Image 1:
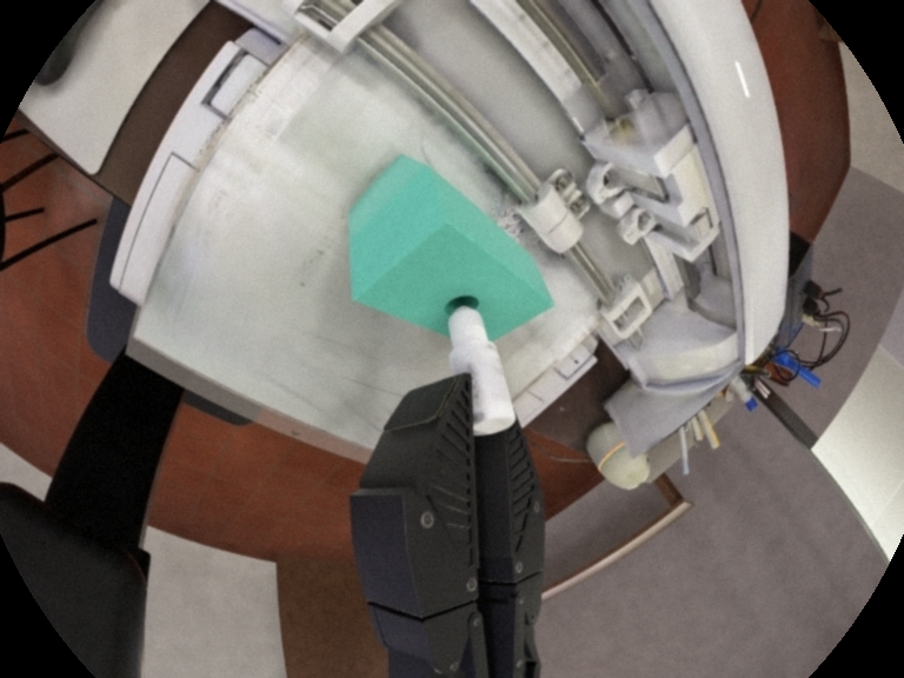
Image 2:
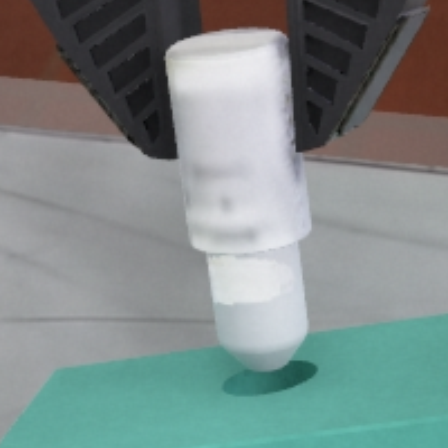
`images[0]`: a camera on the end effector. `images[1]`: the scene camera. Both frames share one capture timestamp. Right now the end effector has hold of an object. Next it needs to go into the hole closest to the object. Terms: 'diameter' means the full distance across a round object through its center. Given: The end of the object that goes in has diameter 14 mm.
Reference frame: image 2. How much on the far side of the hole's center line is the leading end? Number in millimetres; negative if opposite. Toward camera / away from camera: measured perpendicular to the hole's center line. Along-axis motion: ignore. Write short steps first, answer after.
Image 2: leading end at [267, 365], hole at [269, 378]
Image 1: leading end at [462, 310], hole at [461, 306]
Let g be the gap along the axis, d the offset away from image 2's camera, and s the offset to the right in image 2
s ≈ 0.1 mm
In image 2 it looks 1.9 mm out along the axis: 0.95 g + 0.31 d = 1.9
In image 1 it looks -0.3 mm across the axis (right is positive): -0.71 d - 0.7 s = -0.3
Solving: g = 1.9 mm, d = 0.3 mm
Final answer: 0.3
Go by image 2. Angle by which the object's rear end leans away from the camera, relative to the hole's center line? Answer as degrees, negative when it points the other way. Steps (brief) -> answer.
If it were straight, the object would be seen about 73° from end-on
It's seen about 70° from end-on
Its rear end leans 73 - 70 = 3° towards the camera, so its leading end points away from the camera
Final answer: -3
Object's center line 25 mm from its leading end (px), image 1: [474, 361]
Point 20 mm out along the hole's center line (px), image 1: [473, 347]
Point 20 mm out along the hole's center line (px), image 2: [241, 256]
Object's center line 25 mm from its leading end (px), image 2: [247, 212]
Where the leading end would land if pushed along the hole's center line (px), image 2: [269, 377]
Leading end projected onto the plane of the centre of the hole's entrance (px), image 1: [461, 307]
